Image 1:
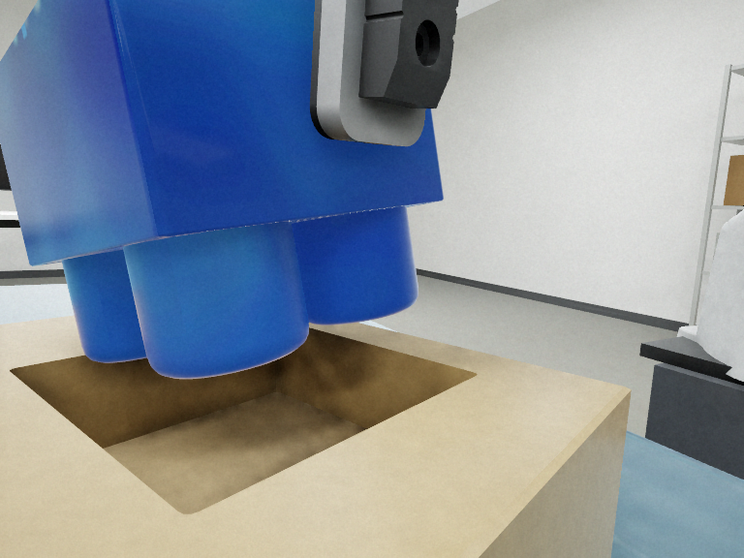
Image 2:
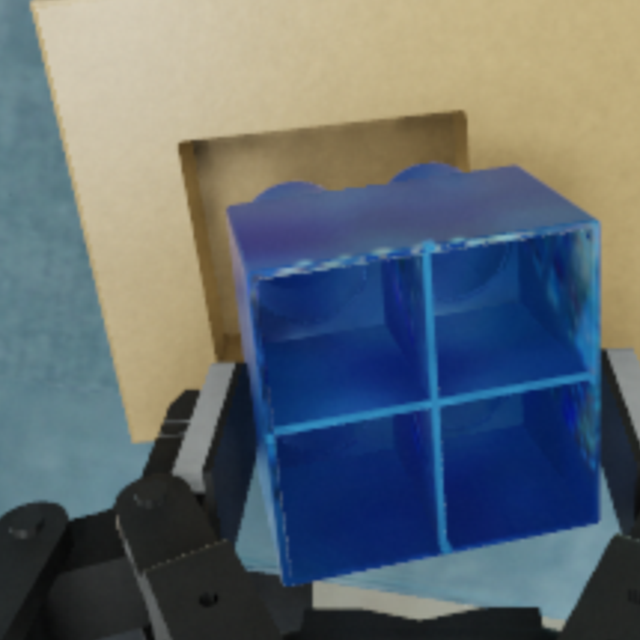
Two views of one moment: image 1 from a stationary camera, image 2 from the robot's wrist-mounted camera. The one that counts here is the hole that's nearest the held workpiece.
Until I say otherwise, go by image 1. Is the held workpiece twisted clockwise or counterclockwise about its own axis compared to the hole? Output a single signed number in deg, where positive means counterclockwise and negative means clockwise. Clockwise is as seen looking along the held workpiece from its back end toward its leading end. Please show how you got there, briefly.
Across its leading end, its midline runs from (123, 373) to (350, 300)
Matched to the hole, that would run from (125, 374) to (347, 301)
So it's rolled about 2° clockwise
Answer: -2
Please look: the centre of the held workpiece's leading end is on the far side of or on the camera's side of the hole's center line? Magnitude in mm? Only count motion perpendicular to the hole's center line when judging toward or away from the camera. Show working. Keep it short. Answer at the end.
Image 1: leading end at (259, 330), hole at (254, 371)
Image 2: leading end at (364, 286), hole at (336, 254)
Let g be the gap along the axis, d the offset away from image 1's camera, and s the offset to the right in image 1
s ≈ 1.0 mm
In image 1 it looks 8.9 mm out along the axis: 0.95 g + 0.33 d = 8.9
In image 2 it looks 6.1 mm across the axis (right is positive): 0.81 d - 0.58 s = 6.1
Solving: g = 6.5 mm, d = 8.2 mm
Answer: far side, 8.2 mm
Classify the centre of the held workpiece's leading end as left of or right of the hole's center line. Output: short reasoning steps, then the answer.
Leading end at (259, 330), hole at (254, 371)
Gap along the axis ≈ 6.7 mm
Pushed straight in, it lands at (259, 359)
Its miss has a component of 4.6 px right
Scale that way ≈ 4.83 px/mm
Offset = 4.6 / 4.83 = 1.0 mm
Answer: right
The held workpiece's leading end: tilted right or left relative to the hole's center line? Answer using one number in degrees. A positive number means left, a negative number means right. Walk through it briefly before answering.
Leading end at (259, 330)
50 mm back along its center line: (215, 96)
If it were straight, that would be at (261, 92)
The difference has a component of 47.2 px left
At about 5.05 px/mm, that's 47.2 / 5.05 = 9.3 mm
Its back end leans asin(9.3 / 50) = 11° that way, so its leading end points right
Answer: -11
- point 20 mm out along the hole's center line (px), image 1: (255, 275)
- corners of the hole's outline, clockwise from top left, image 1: (7, 369), (278, 319), (479, 373), (185, 518)
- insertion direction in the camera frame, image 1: [-0.04, 0.99, 0.14]
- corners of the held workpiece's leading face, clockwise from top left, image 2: (231, 188), (474, 154), (483, 373), (258, 412)
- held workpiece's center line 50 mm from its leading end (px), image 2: (423, 385)
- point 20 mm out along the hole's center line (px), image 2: (339, 296)
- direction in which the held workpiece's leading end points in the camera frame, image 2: [-0.18, -0.28, 0.94]
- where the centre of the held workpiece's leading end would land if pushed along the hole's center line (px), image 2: (362, 272)
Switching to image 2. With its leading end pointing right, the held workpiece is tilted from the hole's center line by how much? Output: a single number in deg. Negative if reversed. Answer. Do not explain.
-10
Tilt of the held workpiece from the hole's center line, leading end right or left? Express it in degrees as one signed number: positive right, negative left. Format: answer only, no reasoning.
-10
